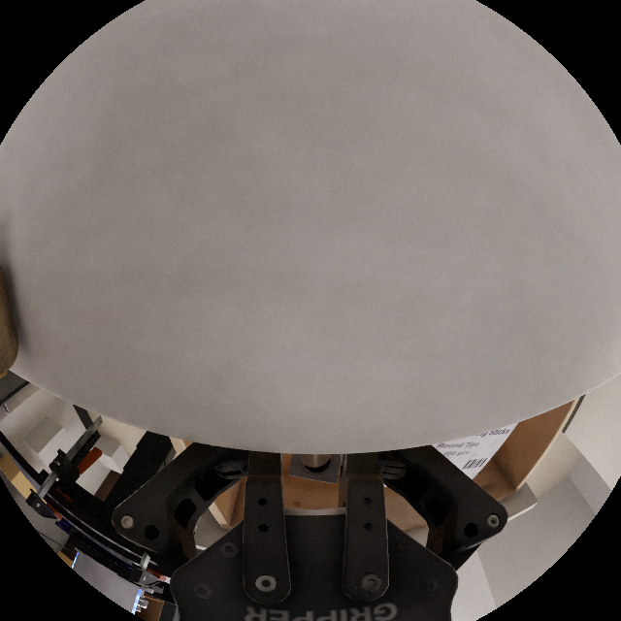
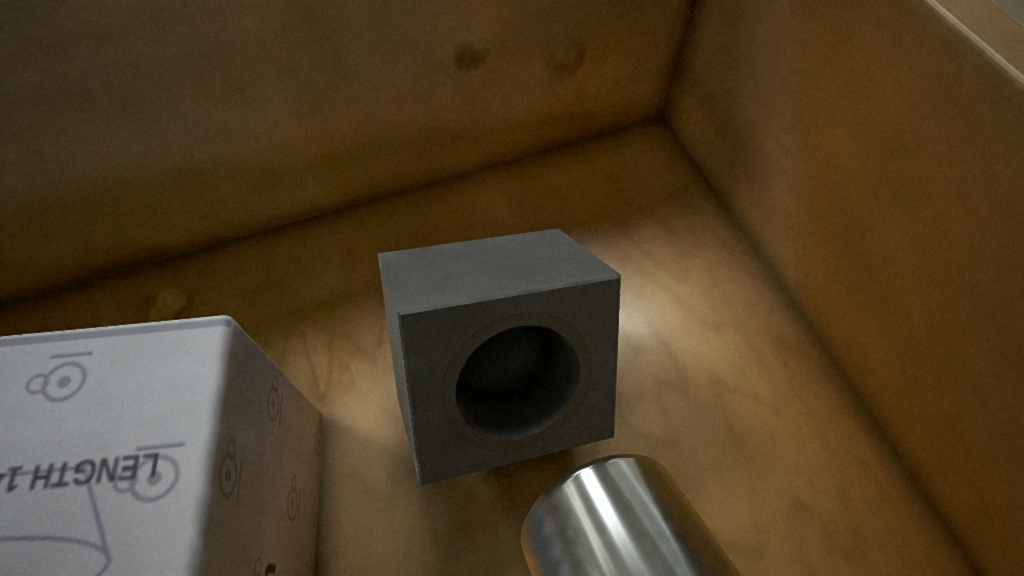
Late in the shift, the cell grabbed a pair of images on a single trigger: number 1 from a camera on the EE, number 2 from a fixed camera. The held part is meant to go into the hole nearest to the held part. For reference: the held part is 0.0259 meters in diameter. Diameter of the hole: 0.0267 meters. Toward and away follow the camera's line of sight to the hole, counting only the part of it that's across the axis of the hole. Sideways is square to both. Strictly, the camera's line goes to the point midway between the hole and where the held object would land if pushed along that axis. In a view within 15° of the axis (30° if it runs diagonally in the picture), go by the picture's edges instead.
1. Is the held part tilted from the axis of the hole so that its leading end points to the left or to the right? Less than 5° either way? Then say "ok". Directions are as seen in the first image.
ok
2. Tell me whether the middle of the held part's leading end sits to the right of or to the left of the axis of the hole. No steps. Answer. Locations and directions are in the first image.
Left
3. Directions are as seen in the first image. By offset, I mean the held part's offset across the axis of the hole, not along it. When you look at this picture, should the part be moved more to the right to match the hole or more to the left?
right
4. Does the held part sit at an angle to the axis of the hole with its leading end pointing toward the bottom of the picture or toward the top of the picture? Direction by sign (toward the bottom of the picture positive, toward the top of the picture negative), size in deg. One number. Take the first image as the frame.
10
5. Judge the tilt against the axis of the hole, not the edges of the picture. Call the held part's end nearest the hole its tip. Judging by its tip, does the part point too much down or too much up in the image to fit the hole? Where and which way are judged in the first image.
down
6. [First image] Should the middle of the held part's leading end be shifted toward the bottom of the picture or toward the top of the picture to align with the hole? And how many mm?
4.1 mm down
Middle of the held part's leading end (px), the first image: x=314, y=452
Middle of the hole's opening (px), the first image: x=316, y=459
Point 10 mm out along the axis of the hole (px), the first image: x=315, y=458
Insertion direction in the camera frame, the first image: [0.05, 0.61, 0.79]
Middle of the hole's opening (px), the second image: x=519, y=384
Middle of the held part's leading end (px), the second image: x=593, y=506
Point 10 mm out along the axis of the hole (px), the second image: x=536, y=412
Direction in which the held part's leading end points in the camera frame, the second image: [-0.33, -0.52, 0.79]
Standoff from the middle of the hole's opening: 31.7 mm
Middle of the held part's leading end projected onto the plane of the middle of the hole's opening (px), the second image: x=527, y=399
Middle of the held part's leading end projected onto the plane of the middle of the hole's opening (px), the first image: x=315, y=455
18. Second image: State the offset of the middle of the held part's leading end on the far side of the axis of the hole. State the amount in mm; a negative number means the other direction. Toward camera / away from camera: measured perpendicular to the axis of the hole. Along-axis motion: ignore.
4.1
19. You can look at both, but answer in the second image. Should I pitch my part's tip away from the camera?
Yes.
